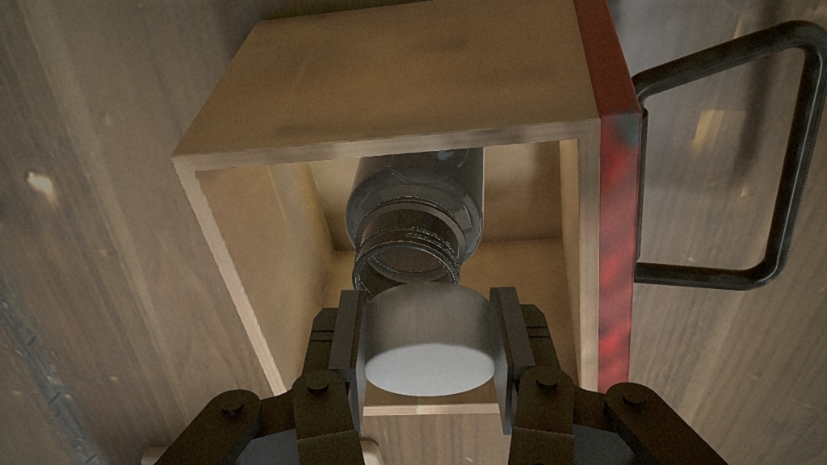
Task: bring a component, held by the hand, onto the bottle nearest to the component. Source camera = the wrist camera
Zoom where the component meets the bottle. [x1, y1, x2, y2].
[340, 170, 590, 420]
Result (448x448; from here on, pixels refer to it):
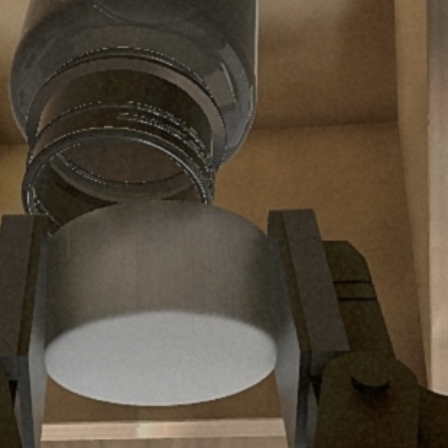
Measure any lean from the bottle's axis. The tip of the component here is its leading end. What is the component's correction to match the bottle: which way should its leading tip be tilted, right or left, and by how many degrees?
Right, 7 degrees
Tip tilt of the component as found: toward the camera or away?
As found, the tip is tilted 16° toward the camera.
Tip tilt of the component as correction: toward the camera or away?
As correction, the tip should be tilted 16° away from the camera.
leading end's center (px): (157,256)
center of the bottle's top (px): (115,206)
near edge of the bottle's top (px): (123,132)
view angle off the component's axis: 63°
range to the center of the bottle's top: 21.4 cm
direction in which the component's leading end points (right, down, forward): [-0.02, -0.83, 0.56]
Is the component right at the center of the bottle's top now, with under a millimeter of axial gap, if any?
no
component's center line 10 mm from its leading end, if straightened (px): (152,302)
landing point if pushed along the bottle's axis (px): (162,209)
